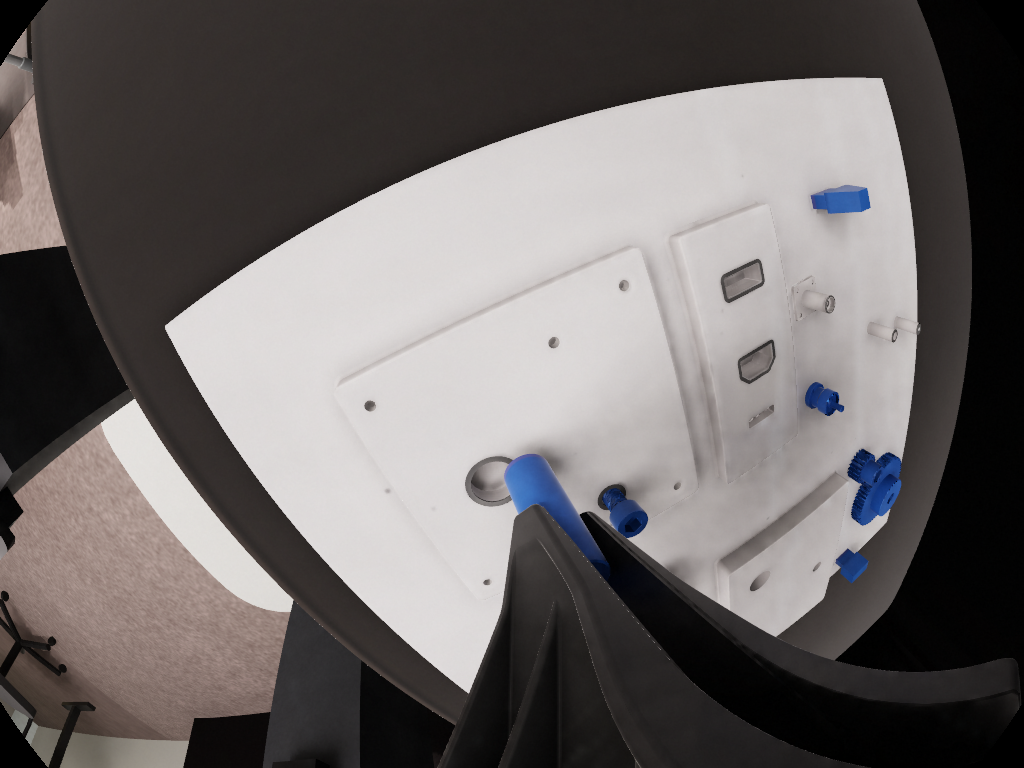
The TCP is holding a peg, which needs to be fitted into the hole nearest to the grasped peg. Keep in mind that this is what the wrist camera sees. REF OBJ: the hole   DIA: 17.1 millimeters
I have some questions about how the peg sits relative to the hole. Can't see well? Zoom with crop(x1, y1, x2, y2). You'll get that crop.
crop(430, 330, 620, 520)
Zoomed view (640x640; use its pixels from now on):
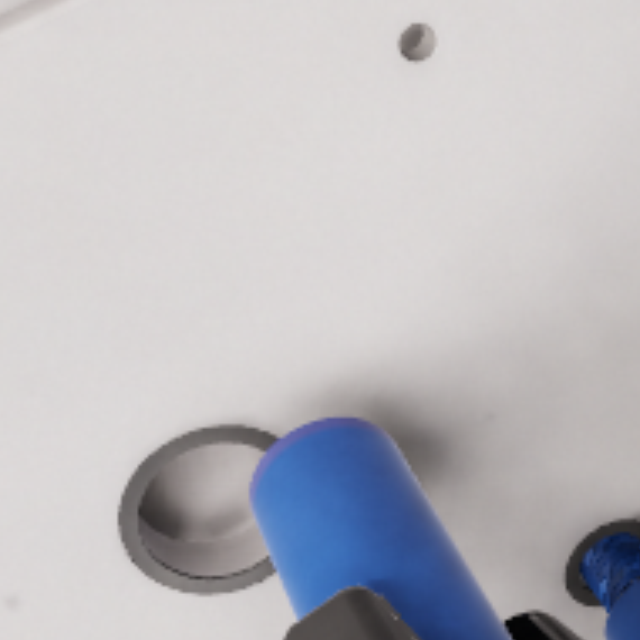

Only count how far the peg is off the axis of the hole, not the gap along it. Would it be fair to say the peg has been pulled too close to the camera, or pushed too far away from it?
pulled

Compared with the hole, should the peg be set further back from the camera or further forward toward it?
Further back

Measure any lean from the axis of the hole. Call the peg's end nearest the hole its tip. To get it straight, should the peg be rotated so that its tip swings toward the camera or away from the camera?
Away from the camera

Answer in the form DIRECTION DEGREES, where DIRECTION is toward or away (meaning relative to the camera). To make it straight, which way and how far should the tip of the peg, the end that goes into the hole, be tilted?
away 5

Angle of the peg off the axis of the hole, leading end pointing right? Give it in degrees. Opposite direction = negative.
-1
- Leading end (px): (325, 480)
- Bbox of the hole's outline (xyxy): [137, 443, 298, 580]
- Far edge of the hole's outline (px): (244, 573)
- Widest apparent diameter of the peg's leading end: 159 px
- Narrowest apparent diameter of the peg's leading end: 122 px
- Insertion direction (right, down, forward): [-0.21, -0.32, 0.92]
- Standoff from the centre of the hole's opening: 7.1 mm
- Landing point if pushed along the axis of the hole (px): (308, 446)
